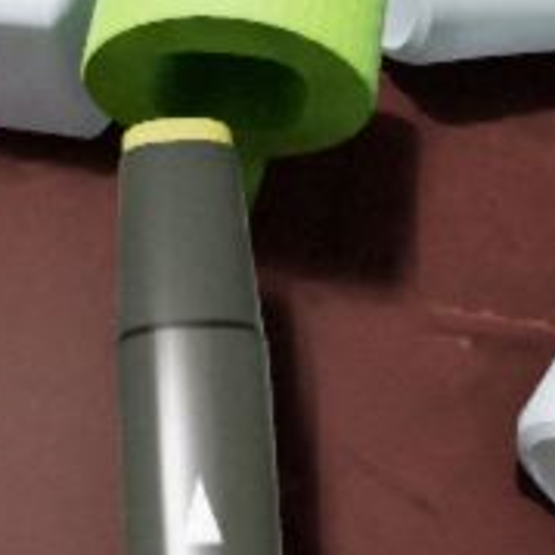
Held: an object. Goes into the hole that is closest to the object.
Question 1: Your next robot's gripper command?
Tilt the object's tail end 10° left and 2° farther from the camera, pivoting on its leading end. Move the object 4 mm right and 4 mm closer to the camera. Then slide it straight in.

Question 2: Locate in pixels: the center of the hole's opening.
(227, 93)

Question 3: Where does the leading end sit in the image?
(177, 141)

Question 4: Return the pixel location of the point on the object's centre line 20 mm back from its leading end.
(187, 301)

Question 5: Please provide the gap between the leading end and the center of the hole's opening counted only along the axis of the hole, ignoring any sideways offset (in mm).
5

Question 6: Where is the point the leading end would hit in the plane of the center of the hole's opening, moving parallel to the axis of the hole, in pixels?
(183, 106)

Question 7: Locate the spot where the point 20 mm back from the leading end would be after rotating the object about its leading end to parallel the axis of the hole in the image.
(150, 302)
